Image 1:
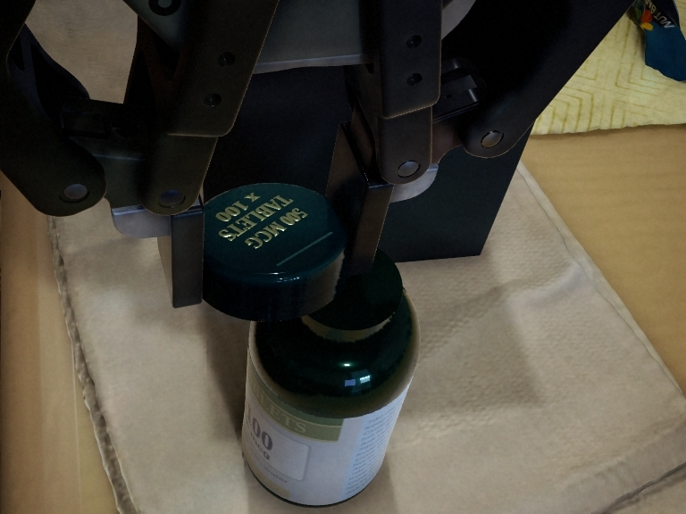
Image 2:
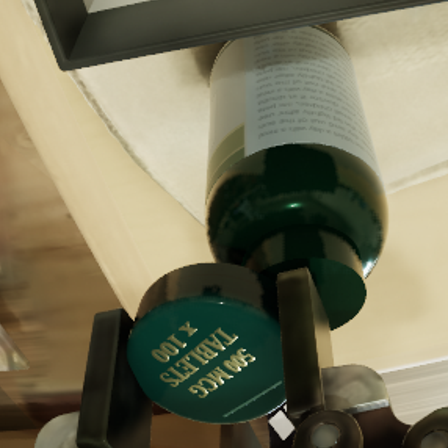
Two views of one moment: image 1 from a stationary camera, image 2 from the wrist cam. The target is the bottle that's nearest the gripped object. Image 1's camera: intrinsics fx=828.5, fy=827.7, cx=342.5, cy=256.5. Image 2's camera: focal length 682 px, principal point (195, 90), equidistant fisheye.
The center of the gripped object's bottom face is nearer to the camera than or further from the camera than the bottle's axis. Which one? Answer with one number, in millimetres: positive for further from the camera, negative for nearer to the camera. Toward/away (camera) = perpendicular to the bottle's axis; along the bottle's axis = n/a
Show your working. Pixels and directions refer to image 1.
Image 1: leading end at (270, 269), bottle at (346, 281)
Image 2: leading end at (219, 329), bottle at (304, 300)
Let g be the gap along the axis, d the offset away from image 1's camera, and s the offset to the right in image 1
s ≈ -20.2 mm
In image 1 it looks -0.9 mm out along the axis: 0.59 g + 0.8 d + 0.06 s = -0.9
In image 2 it looks 5.2 mm out along the axis: 0.77 g - 0.62 d + 0.13 s = 5.2
Solving: g = 6.6 mm, d = -4.5 mm
Answer: -4.5
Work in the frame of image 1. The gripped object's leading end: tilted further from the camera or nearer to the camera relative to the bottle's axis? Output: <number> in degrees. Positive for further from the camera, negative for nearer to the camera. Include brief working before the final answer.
If it were straight, the gripped object would be seen about 36° from end-on
It's seen about 49° from end-on
Its tail end leans 49 - 36 = 13° further from the camera, so its leading end points nearer to the camera
Answer: -13
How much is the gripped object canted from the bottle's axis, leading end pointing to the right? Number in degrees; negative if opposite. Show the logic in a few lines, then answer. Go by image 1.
Leading end at (270, 269)
10 mm back along its center line: (269, 238)
If it were straight, that would be at (272, 245)
The difference has a component of 4.4 px to the left
At about 4.04 px/mm, that's 4.4 / 4.04 = 1.1 mm
Its tail end leans asin(1.1 / 10) = 6° that way, so its leading end points to the right
Answer: +6
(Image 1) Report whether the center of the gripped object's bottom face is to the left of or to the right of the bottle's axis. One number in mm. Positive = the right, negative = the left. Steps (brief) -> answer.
Leading end at (270, 269), bottle at (346, 281)
Gap along the axis ≈ 6.6 mm
Pushed straight on, it lands at (269, 284)
Its miss has a component of 76.4 px to the left
Scale that way ≈ 3.78 px/mm
Offset = 76.4 / 3.78 = 20.2 mm
Answer: -20.2
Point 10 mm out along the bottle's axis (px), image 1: (351, 259)
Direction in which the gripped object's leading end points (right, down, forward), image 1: [-0.03, 0.77, 0.64]
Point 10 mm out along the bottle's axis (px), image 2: (307, 332)
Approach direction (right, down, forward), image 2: [0.04, -0.54, 0.84]
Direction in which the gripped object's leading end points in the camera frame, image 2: [0.14, -0.34, 0.93]
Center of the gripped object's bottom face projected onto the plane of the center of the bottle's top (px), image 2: (219, 307)
